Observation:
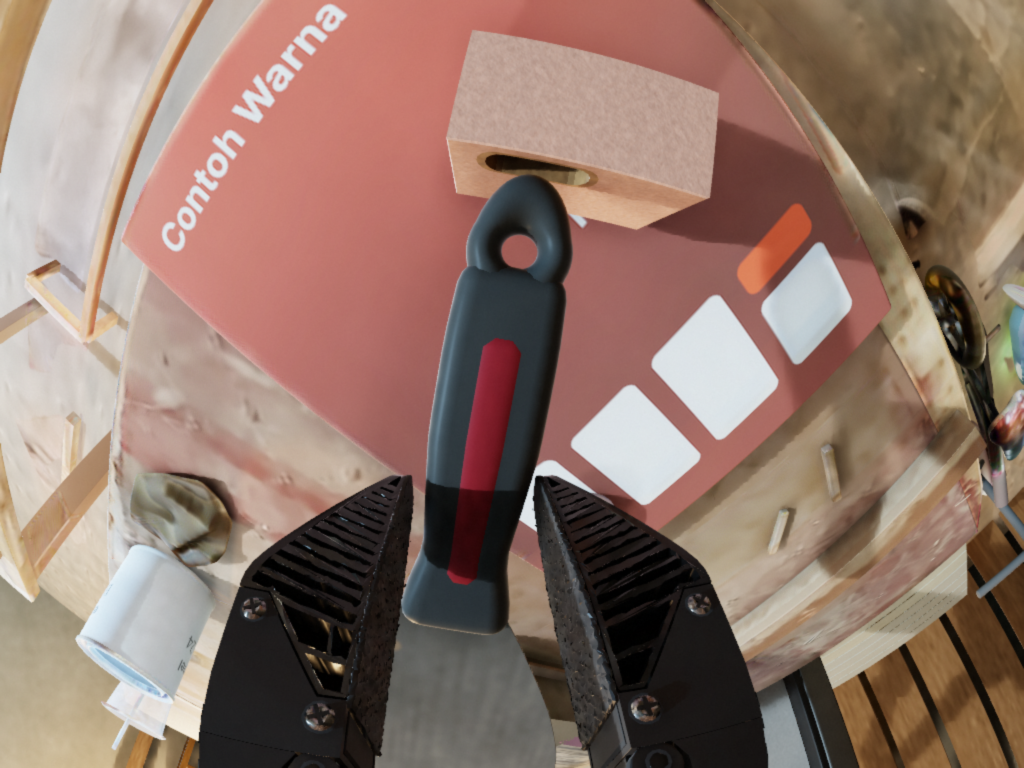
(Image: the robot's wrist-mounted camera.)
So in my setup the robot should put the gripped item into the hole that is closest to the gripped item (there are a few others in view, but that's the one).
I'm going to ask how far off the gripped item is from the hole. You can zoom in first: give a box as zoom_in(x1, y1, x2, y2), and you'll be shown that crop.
zoom_in(200, 70, 740, 610)
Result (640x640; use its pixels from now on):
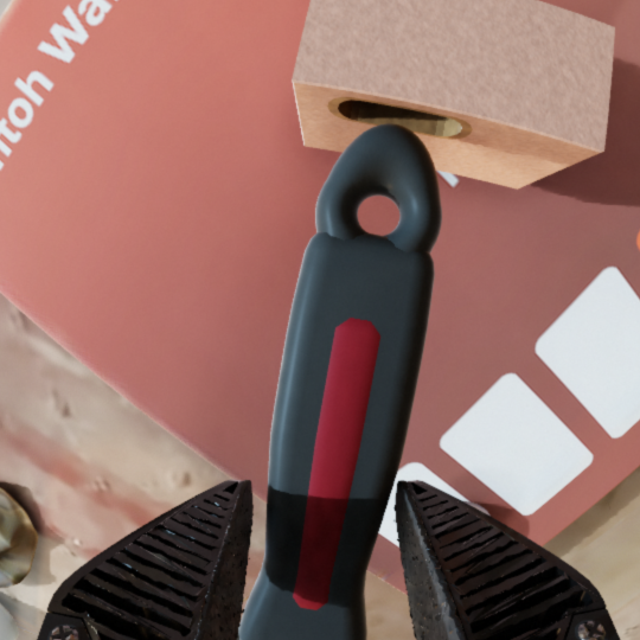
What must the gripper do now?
Swing the gripped item's back end 2.5° away from the viewer, pivoting on its leading end. Shift the gripped item 1 mm to the right and 2 mm away from the viewer. Then slide it straight in.
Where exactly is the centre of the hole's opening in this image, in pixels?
(399, 118)
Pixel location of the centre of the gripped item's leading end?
(395, 125)
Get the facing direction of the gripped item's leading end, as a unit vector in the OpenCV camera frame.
[0.18, -0.98, -0.11]
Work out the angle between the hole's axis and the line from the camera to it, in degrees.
72.3°
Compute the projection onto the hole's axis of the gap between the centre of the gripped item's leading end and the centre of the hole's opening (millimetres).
2 mm
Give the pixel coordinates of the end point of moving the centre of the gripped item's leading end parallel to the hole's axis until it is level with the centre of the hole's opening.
(397, 115)
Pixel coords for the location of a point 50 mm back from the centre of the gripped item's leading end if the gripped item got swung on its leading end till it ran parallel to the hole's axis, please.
(356, 349)
